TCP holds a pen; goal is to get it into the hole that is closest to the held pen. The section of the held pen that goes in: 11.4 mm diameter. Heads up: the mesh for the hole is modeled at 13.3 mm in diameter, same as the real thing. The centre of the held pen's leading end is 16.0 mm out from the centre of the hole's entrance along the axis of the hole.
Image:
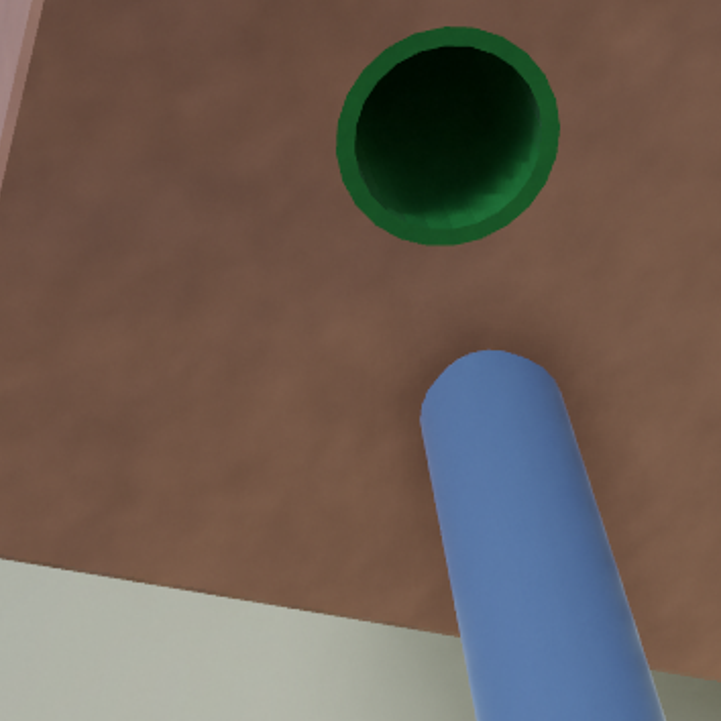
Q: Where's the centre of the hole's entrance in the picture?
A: (449, 140)

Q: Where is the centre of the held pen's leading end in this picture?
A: (487, 396)

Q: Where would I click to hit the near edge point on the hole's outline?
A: (414, 53)

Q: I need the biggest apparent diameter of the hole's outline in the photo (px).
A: 193

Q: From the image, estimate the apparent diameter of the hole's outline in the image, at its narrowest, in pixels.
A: 178

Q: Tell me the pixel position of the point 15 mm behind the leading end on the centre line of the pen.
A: (524, 542)

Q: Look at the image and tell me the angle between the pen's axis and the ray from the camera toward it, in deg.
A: 38

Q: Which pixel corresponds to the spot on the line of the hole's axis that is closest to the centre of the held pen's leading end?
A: (504, 268)

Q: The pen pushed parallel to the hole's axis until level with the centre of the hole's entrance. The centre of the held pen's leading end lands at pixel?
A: (435, 267)

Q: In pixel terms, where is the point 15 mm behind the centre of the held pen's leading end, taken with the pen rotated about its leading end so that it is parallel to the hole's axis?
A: (541, 531)

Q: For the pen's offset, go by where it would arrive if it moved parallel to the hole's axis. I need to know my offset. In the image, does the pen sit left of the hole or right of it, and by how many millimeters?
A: Left of it, 4 mm

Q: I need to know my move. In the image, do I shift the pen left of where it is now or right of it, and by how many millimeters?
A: Right of it, 4 mm

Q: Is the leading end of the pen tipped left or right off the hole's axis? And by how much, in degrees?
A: 5° right

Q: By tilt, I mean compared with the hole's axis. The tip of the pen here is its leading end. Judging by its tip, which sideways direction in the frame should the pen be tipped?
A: Left

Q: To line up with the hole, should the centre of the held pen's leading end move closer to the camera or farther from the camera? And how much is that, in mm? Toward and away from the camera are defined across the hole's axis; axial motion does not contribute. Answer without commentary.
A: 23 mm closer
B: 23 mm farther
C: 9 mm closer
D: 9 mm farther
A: C

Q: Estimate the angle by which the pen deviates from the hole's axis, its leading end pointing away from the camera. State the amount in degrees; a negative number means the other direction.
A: -1

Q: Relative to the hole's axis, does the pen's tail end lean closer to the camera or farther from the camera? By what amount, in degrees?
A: 1° farther

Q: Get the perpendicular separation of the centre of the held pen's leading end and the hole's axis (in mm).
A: 10
